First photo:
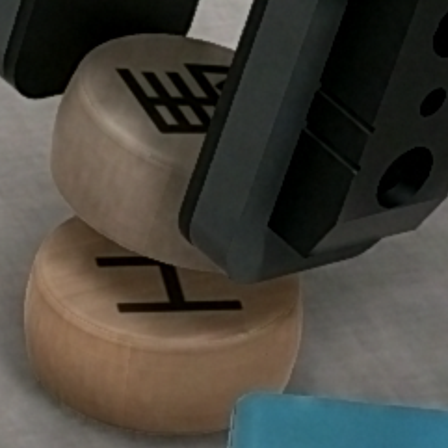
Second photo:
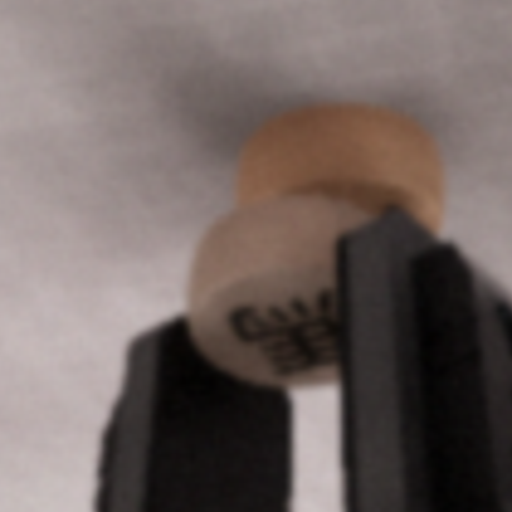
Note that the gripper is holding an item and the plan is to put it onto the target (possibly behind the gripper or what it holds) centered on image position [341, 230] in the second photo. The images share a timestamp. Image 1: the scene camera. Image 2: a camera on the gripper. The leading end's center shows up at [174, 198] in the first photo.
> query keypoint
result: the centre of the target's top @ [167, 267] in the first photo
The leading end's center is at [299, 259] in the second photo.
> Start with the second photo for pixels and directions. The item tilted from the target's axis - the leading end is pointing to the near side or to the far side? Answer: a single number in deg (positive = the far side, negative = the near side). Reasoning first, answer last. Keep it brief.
Leading end at [299, 259]
10 mm back along its center line: [298, 330]
If it were straight, that would be at [299, 339]
The difference has a component of 7.1 px to the near side
At about 3.47 px/mm, that's 7.1 / 3.47 = 2.0 mm
Its back end leans asin(2.0 / 10) = 12° that way, so its leading end points to the far side
=> 12

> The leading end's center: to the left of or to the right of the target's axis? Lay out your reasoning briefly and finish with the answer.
Leading end at [299, 259], target at [341, 230]
Gap along the axis ≈ 4.2 mm
Pushed straight on, it lands at [298, 228]
Its miss has a component of 43.1 px left
Scale that way ≈ 8.44 px/mm
Offset = 43.1 / 8.44 = 5.1 mm
=> left

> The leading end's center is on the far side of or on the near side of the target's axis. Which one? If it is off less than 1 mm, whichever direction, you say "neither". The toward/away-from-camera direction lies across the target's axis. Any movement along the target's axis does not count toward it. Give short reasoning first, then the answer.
The second photo: leading end at [299, 259], target at [341, 230]
The first photo: leading end at [174, 198], target at [167, 267]
Let g be the gap along the axis, d the offset away from the second photo's camera, and s the offset to the right in the second photo
s ≈ -5.1 mm
In the second photo it looks 3.4 mm out along the axis: 0.89 g + 0.46 d + 0.01 s = 3.4
In the first photo it looks 0.0 mm across the axis (right is positive): -0.99 d + 0.12 s = 0.0
Solving: g = 4.2 mm, d = -0.6 mm
=> neither
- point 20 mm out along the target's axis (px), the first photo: [185, 81]
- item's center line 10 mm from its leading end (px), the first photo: [205, 108]
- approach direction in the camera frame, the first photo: [-0.07, 0.85, 0.53]
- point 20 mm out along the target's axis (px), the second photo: [346, 388]
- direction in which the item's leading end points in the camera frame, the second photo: [-0.05, -0.79, 0.61]
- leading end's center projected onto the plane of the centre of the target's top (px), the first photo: [170, 237]

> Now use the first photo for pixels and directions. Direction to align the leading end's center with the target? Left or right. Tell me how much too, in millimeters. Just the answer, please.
0.0 mm
